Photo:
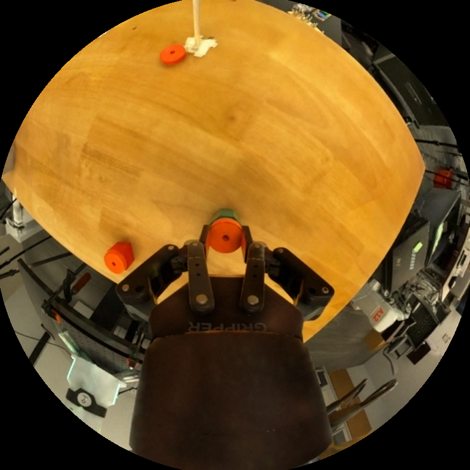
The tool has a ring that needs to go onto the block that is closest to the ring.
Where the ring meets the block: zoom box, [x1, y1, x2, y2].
[160, 180, 260, 280]
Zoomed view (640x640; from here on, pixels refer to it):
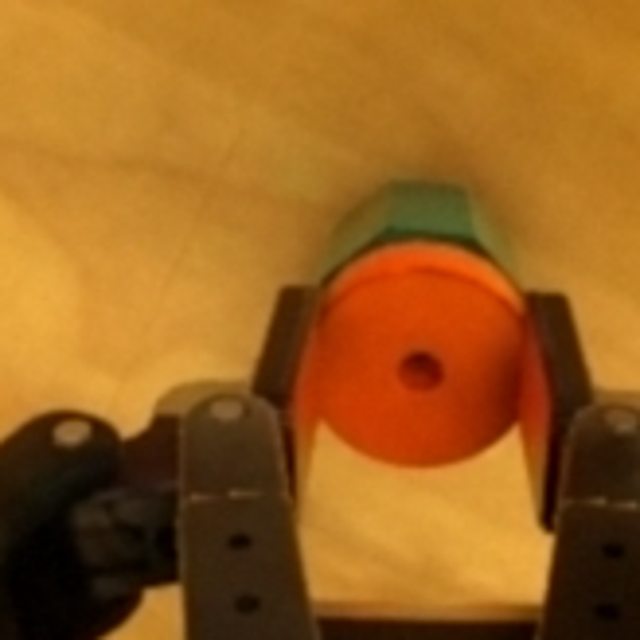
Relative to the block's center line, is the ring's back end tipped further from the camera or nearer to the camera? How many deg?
Further, 5 degrees
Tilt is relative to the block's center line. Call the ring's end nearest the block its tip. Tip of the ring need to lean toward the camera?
No
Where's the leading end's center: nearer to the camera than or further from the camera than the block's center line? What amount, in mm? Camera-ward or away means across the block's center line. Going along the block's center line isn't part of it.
Nearer, 2.5 mm
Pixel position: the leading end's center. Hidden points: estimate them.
(421, 345)
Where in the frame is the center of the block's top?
(420, 331)
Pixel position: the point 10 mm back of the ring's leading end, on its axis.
(420, 374)
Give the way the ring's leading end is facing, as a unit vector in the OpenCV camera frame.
[-0.04, -0.47, 0.88]
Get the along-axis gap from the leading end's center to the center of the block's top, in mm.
12.6 mm
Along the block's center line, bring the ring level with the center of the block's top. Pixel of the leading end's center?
(420, 318)
